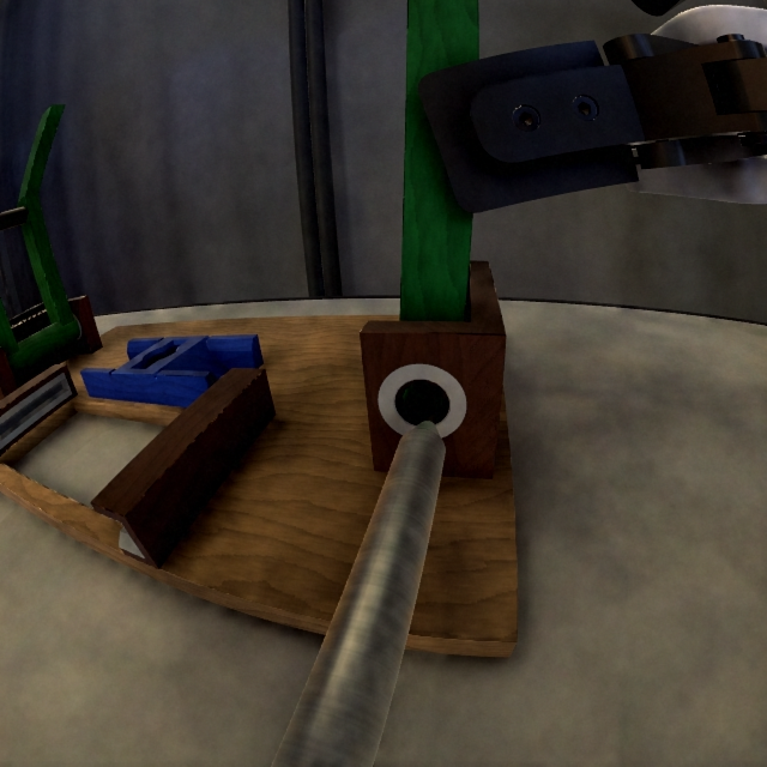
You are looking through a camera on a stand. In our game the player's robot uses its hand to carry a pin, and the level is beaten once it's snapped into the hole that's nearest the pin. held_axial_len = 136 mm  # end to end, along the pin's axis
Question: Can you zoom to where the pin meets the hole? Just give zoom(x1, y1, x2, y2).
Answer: zoom(360, 330, 580, 550)
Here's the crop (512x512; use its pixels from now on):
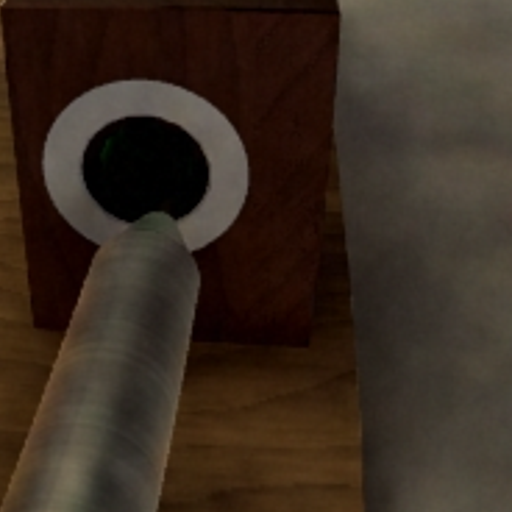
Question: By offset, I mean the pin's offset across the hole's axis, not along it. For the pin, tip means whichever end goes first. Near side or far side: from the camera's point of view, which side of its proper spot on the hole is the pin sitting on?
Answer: Near side
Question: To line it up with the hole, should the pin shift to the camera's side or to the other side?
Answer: the other side
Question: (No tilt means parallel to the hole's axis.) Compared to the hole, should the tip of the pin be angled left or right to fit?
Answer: Left.
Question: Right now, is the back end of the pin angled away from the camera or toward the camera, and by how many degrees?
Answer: Toward the camera, 3 degrees
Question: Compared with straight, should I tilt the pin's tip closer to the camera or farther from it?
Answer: Closer to the camera.
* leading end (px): (157,227)
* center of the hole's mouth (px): (144,172)
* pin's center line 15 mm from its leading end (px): (130,330)
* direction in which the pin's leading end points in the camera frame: [0.23, -0.42, 0.88]
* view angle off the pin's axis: 32°
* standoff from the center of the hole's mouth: 11.5 mm
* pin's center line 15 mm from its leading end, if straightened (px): (135,340)
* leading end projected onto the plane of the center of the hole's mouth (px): (170,162)
